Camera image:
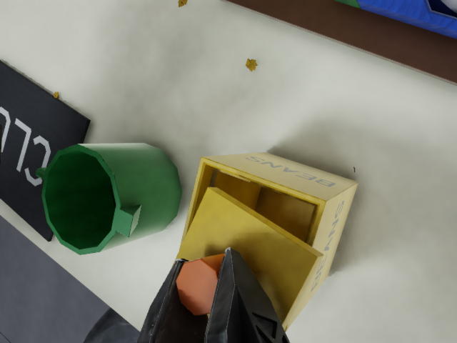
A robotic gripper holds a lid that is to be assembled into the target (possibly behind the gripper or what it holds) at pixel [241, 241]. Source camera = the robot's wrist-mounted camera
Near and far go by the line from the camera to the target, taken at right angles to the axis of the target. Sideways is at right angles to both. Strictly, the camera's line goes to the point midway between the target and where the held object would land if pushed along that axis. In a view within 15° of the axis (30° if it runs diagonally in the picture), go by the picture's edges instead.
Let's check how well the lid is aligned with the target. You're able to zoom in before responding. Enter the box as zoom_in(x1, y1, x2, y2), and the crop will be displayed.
zoom_in(110, 93, 360, 343)
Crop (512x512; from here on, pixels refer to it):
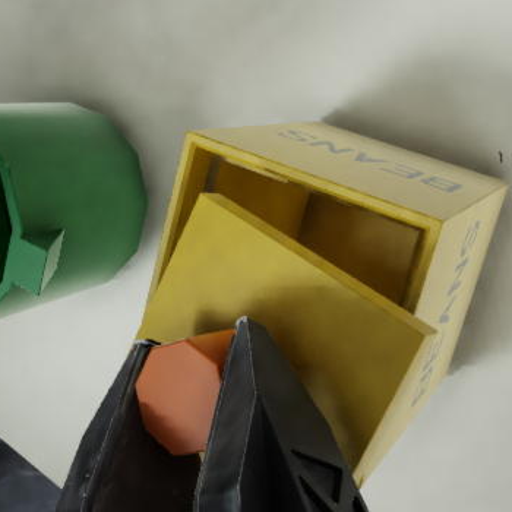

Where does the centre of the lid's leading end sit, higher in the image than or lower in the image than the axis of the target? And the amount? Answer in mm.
10 mm lower

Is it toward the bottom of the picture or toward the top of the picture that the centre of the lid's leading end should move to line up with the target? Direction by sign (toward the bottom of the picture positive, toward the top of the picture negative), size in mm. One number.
-10

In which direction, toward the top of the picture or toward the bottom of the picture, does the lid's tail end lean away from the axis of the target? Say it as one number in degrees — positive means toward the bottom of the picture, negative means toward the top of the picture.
-9

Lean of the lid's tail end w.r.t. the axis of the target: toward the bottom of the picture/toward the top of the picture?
up

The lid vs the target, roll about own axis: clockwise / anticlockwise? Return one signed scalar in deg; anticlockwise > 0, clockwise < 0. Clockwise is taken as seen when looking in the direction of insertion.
-8

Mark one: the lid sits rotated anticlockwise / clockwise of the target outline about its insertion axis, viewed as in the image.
clockwise

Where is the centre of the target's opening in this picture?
(269, 303)

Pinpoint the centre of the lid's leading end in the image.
(268, 371)

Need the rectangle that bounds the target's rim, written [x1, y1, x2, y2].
[139, 143, 428, 476]

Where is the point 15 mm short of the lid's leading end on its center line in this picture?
(220, 385)

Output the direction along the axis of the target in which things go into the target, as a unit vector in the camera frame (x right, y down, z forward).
[0.47, -0.07, 0.88]

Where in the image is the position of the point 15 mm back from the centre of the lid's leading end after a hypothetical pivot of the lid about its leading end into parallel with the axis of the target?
(226, 400)

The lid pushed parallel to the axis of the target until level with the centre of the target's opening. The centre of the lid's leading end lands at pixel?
(291, 354)
